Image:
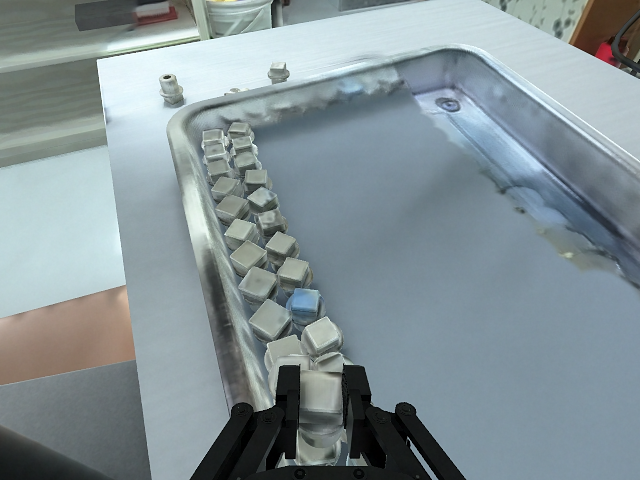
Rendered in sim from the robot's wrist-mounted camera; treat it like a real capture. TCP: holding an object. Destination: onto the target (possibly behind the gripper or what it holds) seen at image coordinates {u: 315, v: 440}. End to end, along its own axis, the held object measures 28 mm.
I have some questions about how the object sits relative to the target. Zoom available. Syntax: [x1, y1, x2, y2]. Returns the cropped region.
[280, 360, 400, 480]
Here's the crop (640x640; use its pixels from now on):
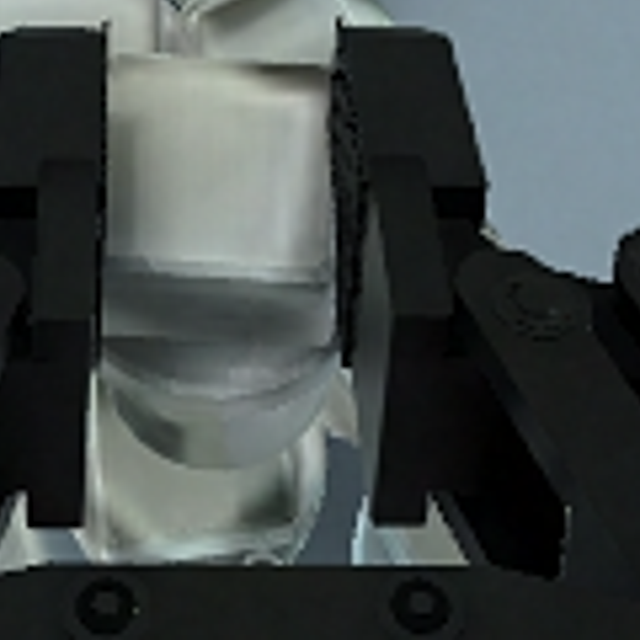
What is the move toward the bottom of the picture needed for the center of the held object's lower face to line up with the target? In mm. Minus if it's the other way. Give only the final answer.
-1.9
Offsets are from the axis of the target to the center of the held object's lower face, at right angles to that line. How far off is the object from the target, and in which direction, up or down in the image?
1.9 mm down
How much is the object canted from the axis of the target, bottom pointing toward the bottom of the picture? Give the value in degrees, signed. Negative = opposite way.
15
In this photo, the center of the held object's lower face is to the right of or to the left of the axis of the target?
Right
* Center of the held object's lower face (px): [218, 362]
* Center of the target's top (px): [190, 428]
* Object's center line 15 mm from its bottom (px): [216, 258]
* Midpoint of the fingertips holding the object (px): [215, 80]
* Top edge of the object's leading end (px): [218, 256]
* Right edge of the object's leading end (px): [334, 361]
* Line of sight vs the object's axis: 30°
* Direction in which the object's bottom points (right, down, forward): [0.01, 0.83, 0.56]
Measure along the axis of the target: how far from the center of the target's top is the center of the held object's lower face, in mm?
Unclear from nearly end-on: probably 10 to 33 mm. A look from the side would settle it.
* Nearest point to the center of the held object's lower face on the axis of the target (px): [185, 339]
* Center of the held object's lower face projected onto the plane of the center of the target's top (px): [220, 449]
